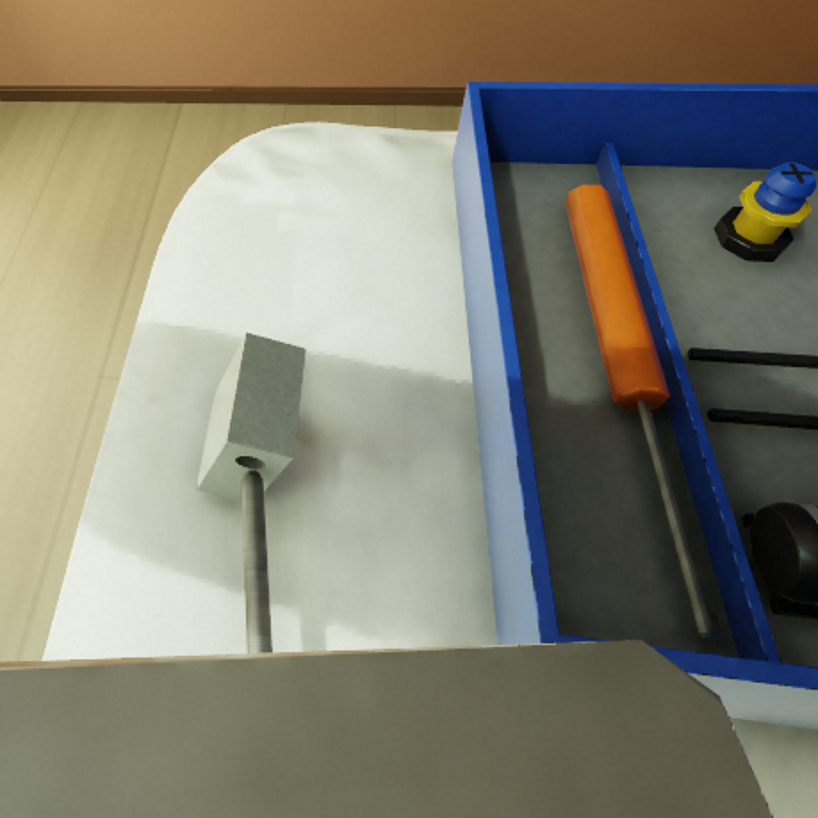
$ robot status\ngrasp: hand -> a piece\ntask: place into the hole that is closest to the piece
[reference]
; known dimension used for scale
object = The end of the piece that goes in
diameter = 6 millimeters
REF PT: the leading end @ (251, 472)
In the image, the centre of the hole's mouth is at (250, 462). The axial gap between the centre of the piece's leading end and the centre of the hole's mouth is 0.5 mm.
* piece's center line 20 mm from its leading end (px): (255, 551)
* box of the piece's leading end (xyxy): [241, 469, 261, 476]
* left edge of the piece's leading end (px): (241, 472)
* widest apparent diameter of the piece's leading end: 20 px
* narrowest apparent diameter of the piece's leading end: 7 px
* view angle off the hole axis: 69°
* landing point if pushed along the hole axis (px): (252, 470)
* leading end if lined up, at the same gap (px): (250, 464)
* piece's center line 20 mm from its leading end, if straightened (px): (240, 550)
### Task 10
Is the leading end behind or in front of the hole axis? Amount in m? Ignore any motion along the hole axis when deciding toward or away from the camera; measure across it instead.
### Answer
0.006 m behind
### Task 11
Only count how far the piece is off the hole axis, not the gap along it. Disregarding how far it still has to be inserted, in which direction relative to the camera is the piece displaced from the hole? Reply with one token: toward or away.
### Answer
away
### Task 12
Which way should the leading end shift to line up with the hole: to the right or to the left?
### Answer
left
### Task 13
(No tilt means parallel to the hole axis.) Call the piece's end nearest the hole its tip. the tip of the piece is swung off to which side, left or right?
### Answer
left
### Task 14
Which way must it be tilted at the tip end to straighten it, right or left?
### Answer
right
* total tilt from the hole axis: 11°
